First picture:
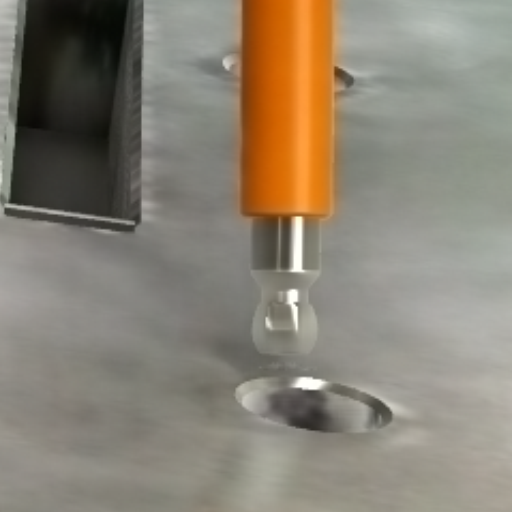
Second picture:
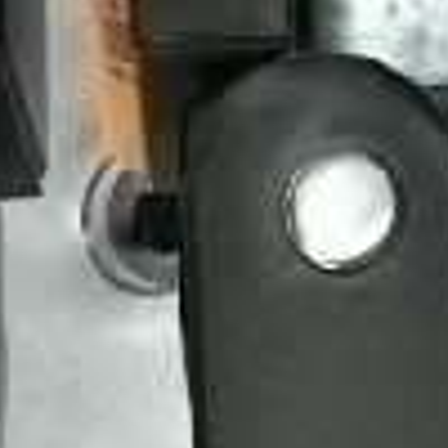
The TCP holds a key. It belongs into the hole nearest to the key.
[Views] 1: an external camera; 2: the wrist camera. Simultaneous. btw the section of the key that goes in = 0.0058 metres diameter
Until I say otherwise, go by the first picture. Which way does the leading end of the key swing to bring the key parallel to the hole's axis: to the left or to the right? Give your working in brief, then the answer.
Leading end at (284, 354)
20 mm back along its center line: (286, 112)
If it were straight, that would be at (320, 124)
The difference has a component of 36.1 px to the left
At about 12.19 px/mm, that's 36.1 / 12.19 = 3.0 mm
Its back end leans asin(3.0 / 20) = 9° that way, so its leading end points to the right
Final answer: left
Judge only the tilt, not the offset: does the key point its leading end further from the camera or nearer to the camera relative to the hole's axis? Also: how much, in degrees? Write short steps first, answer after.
If it were straight, the key would be seen about 72° from end-on
It's seen about 91° from end-on
Its back end leans 91 - 72 = 19° further from the camera, so its leading end points nearer to the camera
Final answer: 19 degrees nearer
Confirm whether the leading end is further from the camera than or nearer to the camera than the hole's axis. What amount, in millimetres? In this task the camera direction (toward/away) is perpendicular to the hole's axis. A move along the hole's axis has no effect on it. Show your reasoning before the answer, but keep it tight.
The first picture: leading end at (284, 354), hole at (313, 404)
The second picture: leading end at (152, 169), hole at (148, 218)
Let g be the gap along the axis, d the offset away from the first picture's camera, and s the offset to the right in the first picture
s ≈ -3.0 mm
In the first picture it looks 3.8 mm out along the axis: 0.95 g + 0.32 d = 3.8
In the second picture it looks -0.7 mm out along the axis: 0.25 g - 0.87 d - 0.42 s = -0.7
Solving: g = 3.0 mm, d = 3.1 mm
Final answer: 3.1 mm further
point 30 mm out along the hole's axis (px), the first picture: (369, 56)
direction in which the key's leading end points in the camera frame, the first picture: [-0.01, 1.00, 0.00]
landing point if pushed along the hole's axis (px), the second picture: (160, 168)
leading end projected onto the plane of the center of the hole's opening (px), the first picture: (279, 387)
